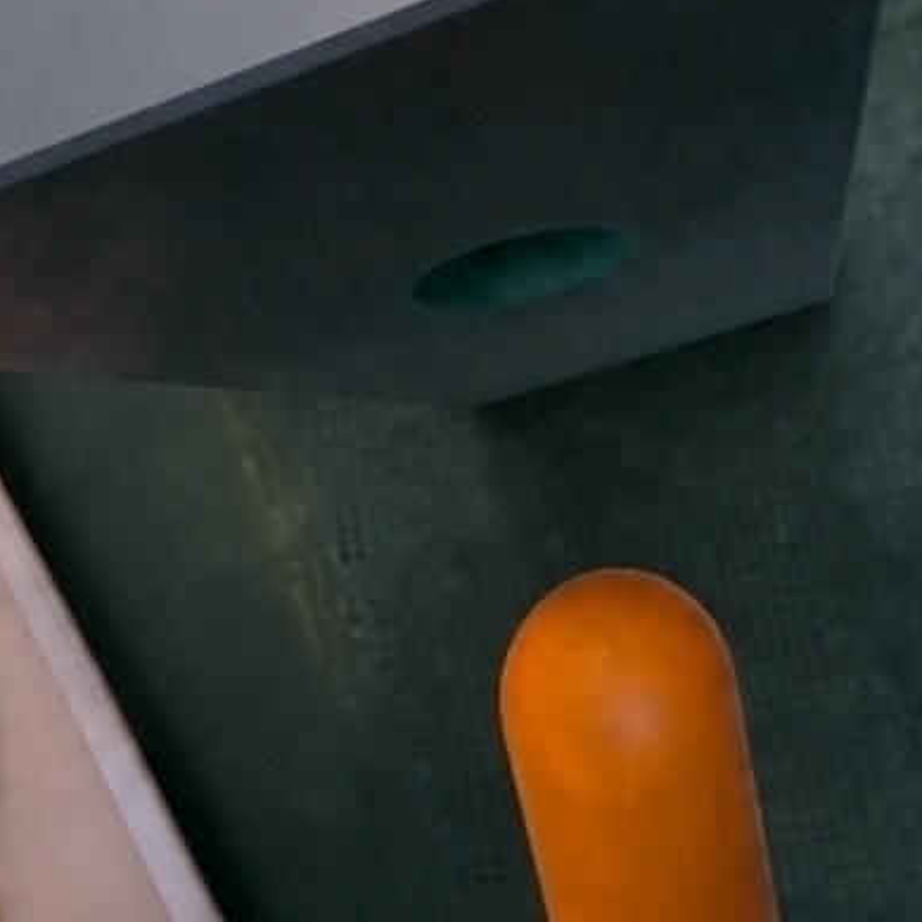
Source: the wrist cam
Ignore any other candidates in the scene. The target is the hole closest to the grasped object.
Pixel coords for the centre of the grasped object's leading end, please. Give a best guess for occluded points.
[595, 581]
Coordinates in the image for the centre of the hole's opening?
[522, 271]
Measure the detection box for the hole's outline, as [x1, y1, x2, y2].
[410, 227, 628, 308]
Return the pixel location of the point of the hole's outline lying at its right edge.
[630, 244]
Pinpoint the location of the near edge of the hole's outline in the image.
[513, 237]
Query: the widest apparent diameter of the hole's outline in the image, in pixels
223 px
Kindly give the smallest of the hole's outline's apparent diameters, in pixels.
62 px
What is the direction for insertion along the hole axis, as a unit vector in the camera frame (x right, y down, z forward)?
[-0.27, -0.95, 0.15]
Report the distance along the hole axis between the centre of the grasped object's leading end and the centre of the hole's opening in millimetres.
30 mm
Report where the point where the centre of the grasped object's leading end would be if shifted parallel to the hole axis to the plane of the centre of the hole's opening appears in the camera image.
[501, 224]
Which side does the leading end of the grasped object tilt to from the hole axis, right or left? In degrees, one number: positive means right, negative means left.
3
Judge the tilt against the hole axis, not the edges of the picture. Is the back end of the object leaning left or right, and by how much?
Left, 3°
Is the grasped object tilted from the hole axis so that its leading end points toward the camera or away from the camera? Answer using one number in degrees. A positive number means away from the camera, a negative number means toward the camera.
-20
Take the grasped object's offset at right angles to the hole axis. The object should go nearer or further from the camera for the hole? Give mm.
Further, 16 mm.
